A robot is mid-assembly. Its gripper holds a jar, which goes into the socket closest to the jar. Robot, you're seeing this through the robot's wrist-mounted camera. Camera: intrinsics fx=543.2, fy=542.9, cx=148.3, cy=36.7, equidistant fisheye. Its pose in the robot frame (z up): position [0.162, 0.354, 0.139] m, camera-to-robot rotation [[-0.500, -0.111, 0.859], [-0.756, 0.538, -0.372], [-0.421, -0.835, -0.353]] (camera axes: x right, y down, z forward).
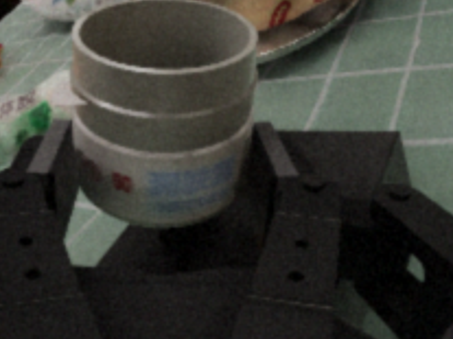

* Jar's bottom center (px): (160, 175)
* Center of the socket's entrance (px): (235, 212)
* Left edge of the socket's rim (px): (161, 251)
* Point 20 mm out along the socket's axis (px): (212, 165)
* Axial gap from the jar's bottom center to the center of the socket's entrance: 21.8 mm
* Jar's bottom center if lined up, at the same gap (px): (209, 160)
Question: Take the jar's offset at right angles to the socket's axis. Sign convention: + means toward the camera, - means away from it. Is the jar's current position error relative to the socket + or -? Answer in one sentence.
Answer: The error is -.
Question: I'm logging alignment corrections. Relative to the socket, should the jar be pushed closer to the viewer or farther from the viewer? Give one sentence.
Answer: It should be pushed closer to the viewer.
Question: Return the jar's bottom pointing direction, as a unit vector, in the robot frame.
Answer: [0.26, 0.34, -0.90]
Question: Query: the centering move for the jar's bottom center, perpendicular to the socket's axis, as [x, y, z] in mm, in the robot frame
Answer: [-9.6, -11.6, 0.0]
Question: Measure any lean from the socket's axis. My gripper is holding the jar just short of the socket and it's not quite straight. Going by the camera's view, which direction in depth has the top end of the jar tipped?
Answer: Toward the camera
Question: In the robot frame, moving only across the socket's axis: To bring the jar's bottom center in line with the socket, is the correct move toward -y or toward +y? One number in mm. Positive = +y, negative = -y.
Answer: -11.6
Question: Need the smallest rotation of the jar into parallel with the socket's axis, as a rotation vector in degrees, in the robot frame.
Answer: [-20, 15, 0]
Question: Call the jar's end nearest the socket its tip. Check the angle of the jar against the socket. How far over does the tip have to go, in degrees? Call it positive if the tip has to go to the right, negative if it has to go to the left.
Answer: +24.3°
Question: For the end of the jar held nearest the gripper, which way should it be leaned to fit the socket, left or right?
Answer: left
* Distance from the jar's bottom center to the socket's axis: 15.1 mm
